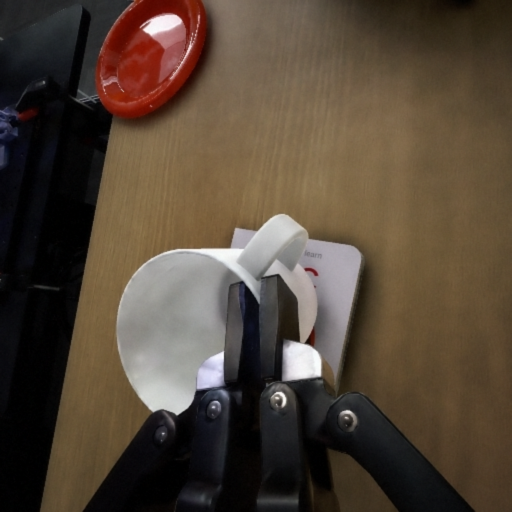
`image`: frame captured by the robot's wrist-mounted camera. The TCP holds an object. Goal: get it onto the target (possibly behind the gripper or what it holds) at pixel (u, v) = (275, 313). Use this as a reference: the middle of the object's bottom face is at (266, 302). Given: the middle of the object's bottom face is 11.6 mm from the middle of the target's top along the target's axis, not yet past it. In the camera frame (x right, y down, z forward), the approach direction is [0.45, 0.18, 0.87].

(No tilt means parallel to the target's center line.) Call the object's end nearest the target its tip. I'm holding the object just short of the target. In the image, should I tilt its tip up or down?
Down
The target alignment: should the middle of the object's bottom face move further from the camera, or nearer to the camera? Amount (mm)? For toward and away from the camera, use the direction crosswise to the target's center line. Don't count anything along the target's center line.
nearer, 1.7 mm
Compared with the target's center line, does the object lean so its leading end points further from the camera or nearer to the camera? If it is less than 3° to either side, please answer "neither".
further
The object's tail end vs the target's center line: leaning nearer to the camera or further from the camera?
nearer
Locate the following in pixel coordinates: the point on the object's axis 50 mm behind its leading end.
(229, 322)
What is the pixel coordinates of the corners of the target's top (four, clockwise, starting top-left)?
(234, 227), (364, 246), (327, 422), (199, 369)
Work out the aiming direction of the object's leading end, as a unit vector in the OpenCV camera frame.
[0.38, -0.07, 0.92]
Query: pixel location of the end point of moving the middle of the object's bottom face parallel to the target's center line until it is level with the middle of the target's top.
(274, 303)
